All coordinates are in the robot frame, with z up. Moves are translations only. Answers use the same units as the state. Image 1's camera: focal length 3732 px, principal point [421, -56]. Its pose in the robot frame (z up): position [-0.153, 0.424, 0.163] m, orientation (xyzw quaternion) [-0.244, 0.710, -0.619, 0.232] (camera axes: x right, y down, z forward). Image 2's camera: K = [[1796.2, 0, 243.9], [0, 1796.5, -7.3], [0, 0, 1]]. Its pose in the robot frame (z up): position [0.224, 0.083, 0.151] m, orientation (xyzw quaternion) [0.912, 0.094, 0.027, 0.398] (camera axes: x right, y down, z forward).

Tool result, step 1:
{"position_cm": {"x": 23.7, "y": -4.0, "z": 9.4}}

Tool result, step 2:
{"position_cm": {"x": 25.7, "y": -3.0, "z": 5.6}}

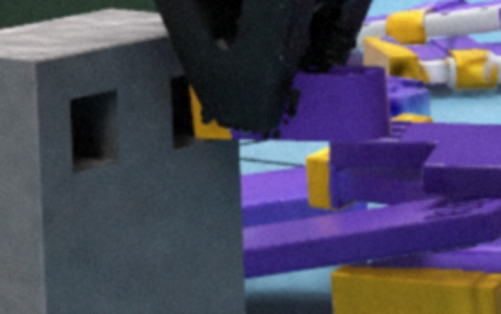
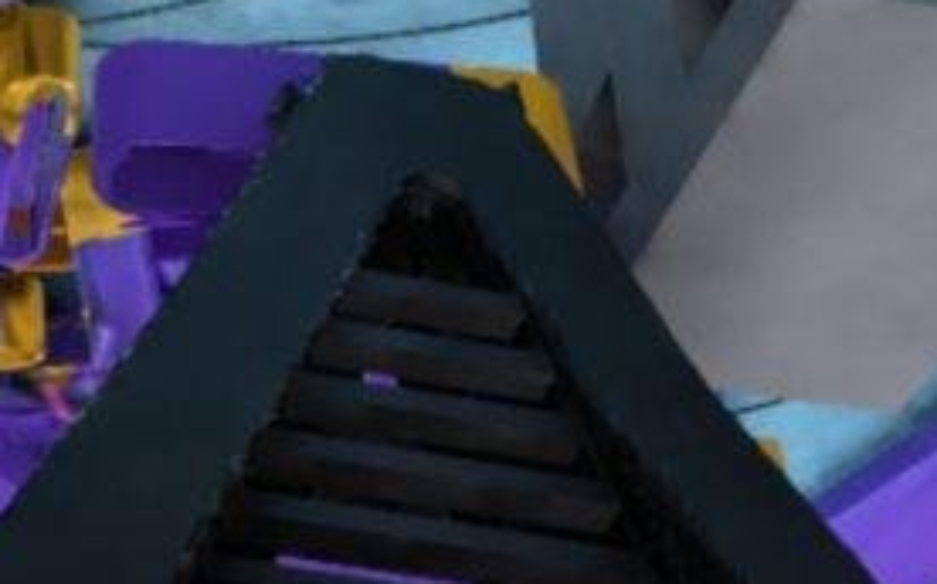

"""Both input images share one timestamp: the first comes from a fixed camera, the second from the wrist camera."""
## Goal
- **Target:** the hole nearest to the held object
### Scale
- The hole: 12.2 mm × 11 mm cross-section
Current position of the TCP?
{"x": 25.7, "y": -3.0, "z": 5.6}
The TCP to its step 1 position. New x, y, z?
{"x": 23.7, "y": -4.0, "z": 9.4}
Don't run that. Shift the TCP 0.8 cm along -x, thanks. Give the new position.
{"x": 24.9, "y": -3.0, "z": 5.6}
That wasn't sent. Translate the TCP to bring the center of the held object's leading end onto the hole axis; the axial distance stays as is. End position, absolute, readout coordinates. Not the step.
{"x": 25.7, "y": -3.2, "z": 5.4}
